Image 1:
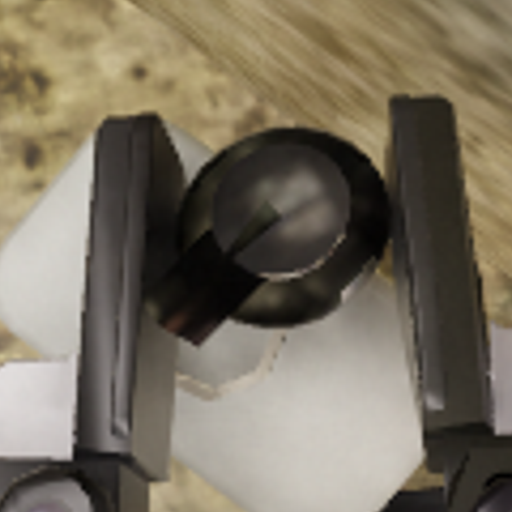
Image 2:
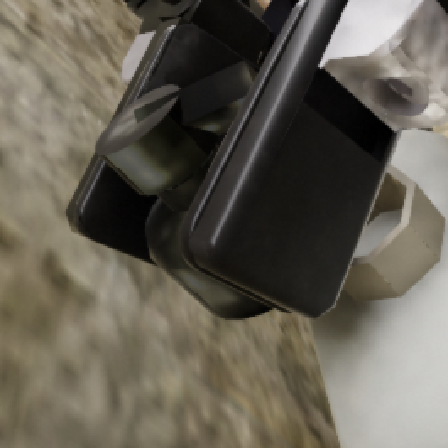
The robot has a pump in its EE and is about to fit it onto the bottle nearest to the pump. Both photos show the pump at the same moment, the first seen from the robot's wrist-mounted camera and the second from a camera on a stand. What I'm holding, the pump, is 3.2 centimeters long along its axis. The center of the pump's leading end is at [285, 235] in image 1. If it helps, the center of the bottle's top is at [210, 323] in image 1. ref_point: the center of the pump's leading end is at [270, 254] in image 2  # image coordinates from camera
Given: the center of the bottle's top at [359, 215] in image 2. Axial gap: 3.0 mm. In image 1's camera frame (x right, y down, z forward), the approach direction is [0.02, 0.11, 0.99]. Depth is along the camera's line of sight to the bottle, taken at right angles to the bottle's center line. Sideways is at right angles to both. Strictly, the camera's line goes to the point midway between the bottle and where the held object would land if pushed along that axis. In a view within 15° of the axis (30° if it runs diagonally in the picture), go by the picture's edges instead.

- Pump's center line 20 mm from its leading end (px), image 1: [281, 218]
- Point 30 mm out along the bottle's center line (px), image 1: [185, 312]
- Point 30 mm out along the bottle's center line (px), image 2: [235, 77]
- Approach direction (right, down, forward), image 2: [0.57, 0.69, 0.44]
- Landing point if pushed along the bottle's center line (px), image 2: [281, 265]
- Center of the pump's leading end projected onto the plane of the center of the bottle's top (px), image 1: [285, 238]
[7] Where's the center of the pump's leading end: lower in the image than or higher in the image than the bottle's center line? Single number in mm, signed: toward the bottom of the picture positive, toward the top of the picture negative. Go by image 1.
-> -11.0
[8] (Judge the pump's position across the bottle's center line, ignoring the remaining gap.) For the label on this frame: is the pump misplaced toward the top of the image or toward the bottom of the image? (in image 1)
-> Top
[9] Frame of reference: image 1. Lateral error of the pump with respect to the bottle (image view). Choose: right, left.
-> Right
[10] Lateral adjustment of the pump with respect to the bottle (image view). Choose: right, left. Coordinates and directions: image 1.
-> Left
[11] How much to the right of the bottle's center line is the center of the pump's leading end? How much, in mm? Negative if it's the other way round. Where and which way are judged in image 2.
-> -13.8
